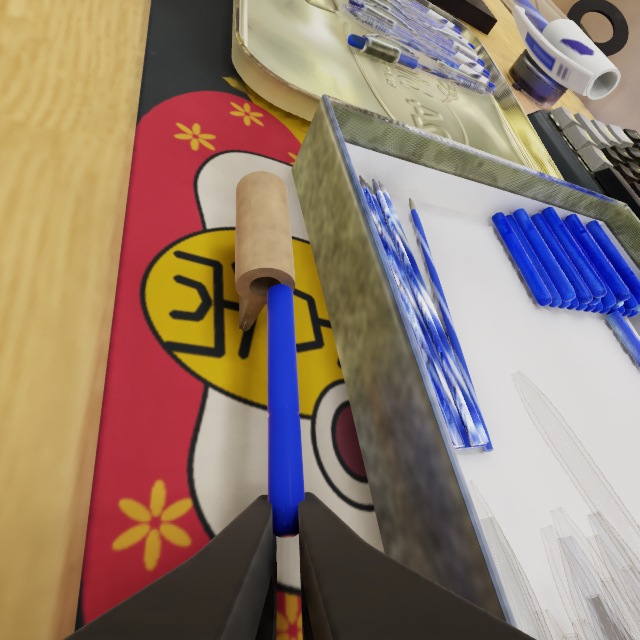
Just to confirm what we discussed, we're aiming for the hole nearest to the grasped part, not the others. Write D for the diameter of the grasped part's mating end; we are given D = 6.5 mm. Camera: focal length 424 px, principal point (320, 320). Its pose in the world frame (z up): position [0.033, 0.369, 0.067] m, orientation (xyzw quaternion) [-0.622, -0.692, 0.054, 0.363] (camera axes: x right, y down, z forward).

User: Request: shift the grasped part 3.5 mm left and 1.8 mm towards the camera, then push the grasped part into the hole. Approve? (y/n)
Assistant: No. Swing the grasped part's rear end 5° away from the camera, pivoting on its leading end. Then make that move, and guide it straight in.
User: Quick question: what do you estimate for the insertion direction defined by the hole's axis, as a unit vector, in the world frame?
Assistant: [-1.00, -0.07, 0.00]
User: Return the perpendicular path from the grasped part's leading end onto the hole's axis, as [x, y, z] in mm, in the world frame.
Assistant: [0.3, -3.9, 0.3]
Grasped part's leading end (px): (280, 292)
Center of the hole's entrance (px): (265, 286)
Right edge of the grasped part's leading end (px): (293, 291)
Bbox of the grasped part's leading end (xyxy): [267, 283, 292, 300]
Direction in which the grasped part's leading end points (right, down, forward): [-0.08, -0.78, 0.62]
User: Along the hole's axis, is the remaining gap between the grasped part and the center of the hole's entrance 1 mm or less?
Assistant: Yes
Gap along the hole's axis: 0.5 mm
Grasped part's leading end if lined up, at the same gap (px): (265, 288)
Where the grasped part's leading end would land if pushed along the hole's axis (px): (279, 290)
